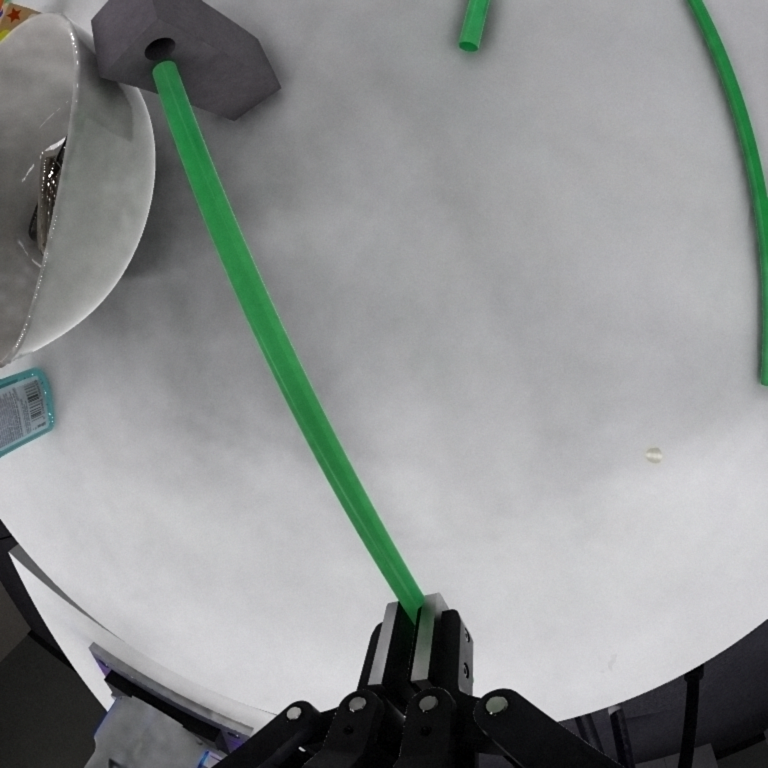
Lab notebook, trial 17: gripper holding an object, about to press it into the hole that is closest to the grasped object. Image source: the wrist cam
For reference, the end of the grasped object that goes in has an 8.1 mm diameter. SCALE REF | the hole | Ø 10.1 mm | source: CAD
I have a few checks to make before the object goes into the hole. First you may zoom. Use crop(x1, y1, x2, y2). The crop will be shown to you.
crop(110, 10, 230, 130)
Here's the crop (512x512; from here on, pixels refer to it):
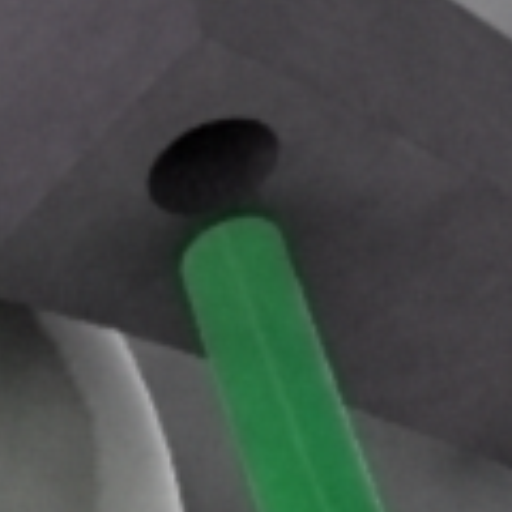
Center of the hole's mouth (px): [213, 167]
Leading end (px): [231, 254]
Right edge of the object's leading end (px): [280, 234]
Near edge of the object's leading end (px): [221, 222]
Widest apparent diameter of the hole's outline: 141 px
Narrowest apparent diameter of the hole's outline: 86 px
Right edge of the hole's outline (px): [278, 141]
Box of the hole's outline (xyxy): [147, 117, 279, 215]
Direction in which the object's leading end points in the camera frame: [-0.42, -0.89, -0.17]
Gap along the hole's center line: 2.1 mm
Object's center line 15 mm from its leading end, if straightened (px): [272, 380]
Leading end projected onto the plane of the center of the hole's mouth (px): [226, 238]
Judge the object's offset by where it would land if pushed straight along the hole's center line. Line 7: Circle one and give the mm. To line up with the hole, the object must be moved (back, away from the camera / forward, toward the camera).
Forward, toward the camera, 8.6 mm
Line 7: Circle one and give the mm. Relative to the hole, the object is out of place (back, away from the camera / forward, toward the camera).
Back, away from the camera, 8.6 mm
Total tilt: 2 degrees
